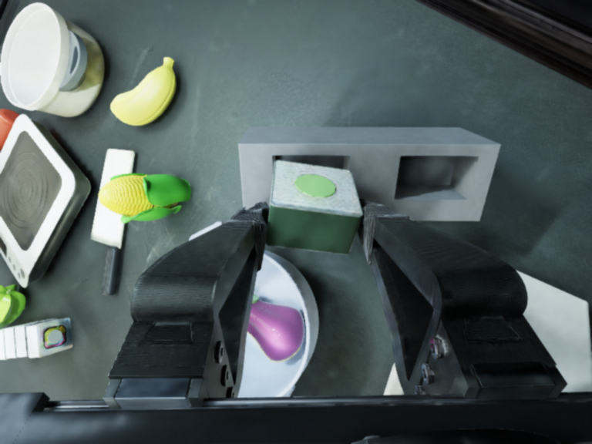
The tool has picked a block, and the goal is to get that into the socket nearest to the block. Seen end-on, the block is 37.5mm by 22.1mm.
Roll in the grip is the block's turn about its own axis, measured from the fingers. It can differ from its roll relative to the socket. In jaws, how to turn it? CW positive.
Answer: -9.3°

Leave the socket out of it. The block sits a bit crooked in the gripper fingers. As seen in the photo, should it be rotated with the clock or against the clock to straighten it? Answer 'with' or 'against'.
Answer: against

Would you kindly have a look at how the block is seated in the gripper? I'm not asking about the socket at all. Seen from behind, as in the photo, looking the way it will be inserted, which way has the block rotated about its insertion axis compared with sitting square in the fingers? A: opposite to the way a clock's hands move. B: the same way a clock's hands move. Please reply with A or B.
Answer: B

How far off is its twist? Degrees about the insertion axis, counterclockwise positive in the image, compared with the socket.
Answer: -8.8

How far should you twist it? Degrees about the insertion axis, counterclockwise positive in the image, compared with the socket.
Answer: +8.8

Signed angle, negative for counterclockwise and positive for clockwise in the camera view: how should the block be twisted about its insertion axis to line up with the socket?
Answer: -8.8°

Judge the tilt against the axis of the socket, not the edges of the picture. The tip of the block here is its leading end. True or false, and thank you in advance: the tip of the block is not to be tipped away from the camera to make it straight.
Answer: False
